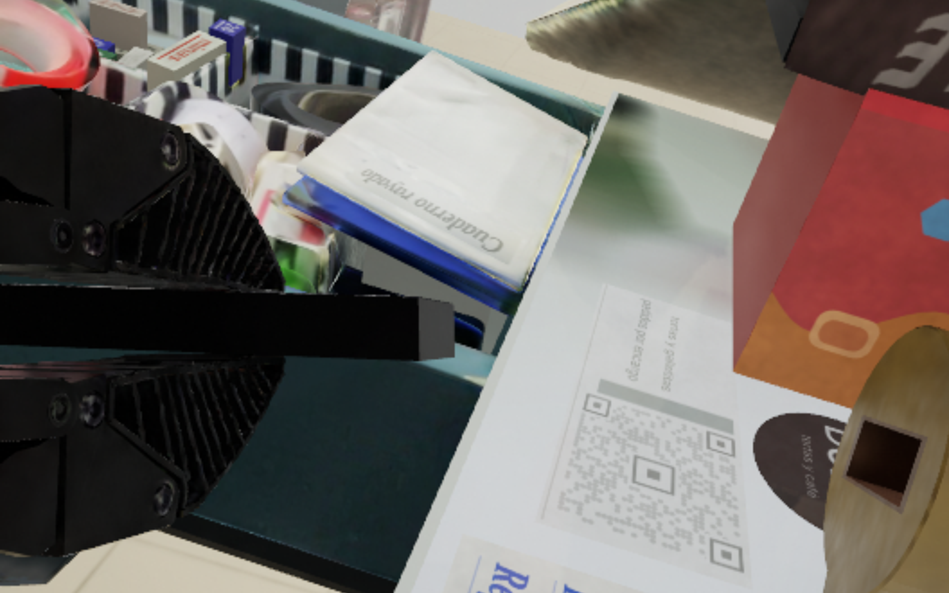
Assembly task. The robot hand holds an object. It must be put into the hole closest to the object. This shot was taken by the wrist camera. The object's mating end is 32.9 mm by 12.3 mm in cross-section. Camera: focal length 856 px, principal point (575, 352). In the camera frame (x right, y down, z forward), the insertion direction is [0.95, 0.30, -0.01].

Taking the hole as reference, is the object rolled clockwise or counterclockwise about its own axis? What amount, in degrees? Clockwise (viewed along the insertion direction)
0°
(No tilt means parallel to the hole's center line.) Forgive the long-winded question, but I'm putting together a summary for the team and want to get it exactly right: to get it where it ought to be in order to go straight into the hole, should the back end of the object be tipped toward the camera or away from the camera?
Toward
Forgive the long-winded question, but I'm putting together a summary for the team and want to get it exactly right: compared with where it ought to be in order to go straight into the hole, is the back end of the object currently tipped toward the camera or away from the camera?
Away
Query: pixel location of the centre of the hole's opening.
(880, 459)
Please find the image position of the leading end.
(441, 329)
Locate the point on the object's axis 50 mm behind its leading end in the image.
(210, 322)
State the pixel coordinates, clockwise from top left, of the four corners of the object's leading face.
(421, 296), (459, 303), (457, 357), (419, 361)
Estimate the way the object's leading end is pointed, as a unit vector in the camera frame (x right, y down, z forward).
[1.00, 0.03, -0.08]
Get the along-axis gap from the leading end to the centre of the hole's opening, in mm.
93.9 mm
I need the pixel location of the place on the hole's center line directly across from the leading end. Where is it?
(442, 321)
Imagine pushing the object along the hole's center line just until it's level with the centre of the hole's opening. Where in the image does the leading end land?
(874, 466)
